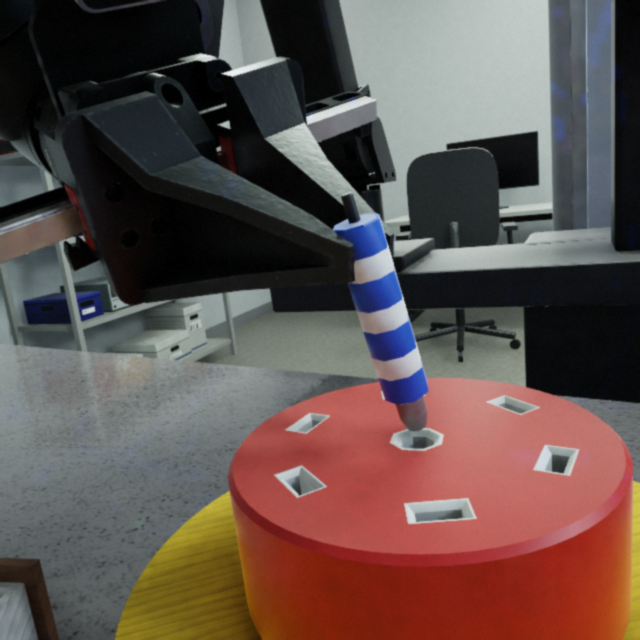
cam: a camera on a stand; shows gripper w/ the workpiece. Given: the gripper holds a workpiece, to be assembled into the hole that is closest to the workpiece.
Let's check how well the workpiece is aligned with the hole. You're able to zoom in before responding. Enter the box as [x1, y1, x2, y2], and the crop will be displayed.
[350, 310, 510, 470]
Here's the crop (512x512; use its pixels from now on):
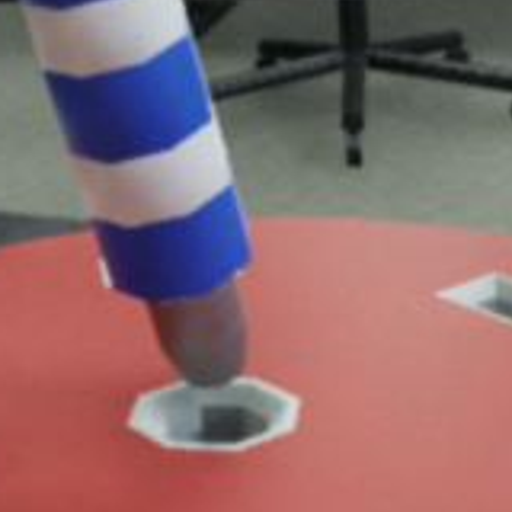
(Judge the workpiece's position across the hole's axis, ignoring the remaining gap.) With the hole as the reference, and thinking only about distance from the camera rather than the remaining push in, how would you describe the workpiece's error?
Further from the camera than the target
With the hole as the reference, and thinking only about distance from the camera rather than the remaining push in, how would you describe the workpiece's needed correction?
Closer to the camera
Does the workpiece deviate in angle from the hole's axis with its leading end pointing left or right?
Right
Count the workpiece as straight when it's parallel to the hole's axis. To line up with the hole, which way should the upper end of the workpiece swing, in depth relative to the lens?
Away from the lens
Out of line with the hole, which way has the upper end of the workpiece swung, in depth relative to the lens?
Toward the lens
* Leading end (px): [214, 371]
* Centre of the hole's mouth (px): [213, 412]
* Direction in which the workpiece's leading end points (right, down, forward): [0.31, 0.89, 0.34]
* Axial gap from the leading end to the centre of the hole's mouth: 1.7 mm
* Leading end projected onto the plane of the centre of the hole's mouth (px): [216, 388]
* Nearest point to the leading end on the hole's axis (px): [212, 394]
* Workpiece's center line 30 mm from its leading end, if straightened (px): [188, 41]
